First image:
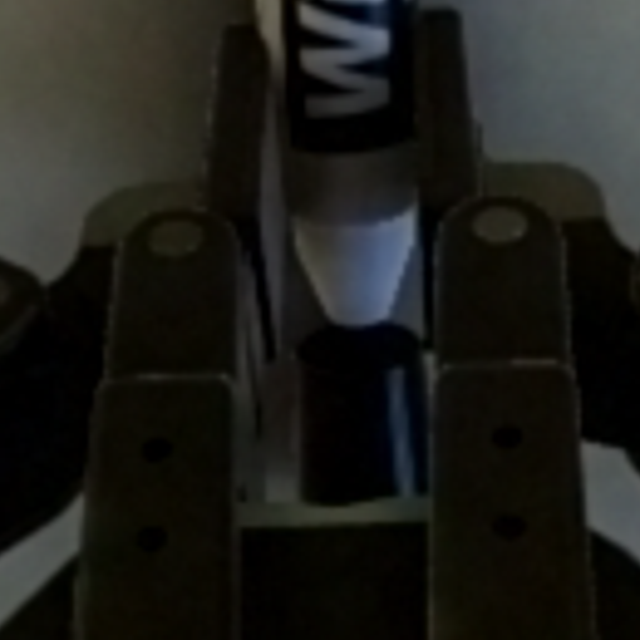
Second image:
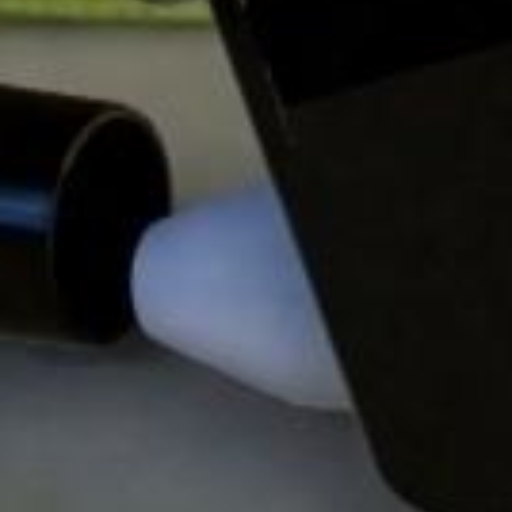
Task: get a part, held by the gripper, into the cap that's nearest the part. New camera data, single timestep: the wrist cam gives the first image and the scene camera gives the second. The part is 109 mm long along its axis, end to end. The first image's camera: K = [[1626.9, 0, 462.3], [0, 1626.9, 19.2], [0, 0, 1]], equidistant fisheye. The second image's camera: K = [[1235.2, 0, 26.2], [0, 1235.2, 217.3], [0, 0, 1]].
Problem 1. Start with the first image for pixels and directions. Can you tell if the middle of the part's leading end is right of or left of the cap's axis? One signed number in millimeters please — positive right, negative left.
0.4

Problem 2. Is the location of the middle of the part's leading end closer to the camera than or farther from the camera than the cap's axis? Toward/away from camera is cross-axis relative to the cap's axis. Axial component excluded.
farther

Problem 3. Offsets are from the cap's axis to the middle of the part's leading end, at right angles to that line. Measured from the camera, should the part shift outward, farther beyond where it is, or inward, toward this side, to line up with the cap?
Inward

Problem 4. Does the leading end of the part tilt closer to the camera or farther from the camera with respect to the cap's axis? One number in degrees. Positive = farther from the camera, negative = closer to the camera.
7
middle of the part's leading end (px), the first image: (358, 309)
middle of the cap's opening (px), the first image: (358, 346)
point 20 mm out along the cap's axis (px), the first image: (347, 198)
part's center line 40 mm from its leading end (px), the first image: (340, 13)
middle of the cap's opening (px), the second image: (114, 227)
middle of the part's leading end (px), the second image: (165, 280)
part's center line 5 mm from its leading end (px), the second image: (233, 282)
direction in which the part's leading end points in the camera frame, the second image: [-0.79, 0.00, 0.62]
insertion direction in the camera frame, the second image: [-0.81, -0.11, 0.57]
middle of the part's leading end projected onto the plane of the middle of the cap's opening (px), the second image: (116, 272)
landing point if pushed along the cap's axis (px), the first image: (360, 335)
